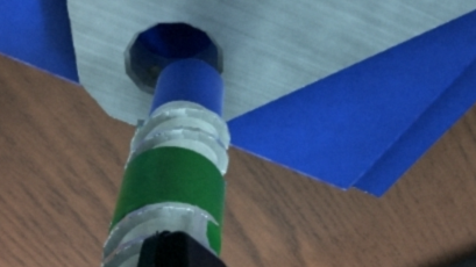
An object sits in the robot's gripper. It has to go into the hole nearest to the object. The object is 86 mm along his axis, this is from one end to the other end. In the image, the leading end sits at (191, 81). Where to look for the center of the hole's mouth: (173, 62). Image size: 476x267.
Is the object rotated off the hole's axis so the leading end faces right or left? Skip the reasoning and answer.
right
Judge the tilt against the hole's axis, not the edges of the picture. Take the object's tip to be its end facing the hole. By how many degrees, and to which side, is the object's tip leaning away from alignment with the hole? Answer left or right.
5 degrees, right
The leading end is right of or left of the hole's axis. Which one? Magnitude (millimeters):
4.3 mm right
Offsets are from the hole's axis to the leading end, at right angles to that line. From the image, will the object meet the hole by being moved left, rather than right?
Yes
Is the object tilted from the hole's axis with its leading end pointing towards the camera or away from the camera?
away
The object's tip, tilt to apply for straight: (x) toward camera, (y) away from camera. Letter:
x
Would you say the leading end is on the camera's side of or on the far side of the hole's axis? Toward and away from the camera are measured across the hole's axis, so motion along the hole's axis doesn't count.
far side
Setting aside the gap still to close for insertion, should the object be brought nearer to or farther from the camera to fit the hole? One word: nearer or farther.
nearer
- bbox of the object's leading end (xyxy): [161, 55, 221, 106]
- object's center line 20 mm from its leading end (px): (183, 130)
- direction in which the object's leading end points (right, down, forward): [0.08, -0.52, 0.85]
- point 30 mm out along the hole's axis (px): (169, 150)
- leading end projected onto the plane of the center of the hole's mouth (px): (191, 74)
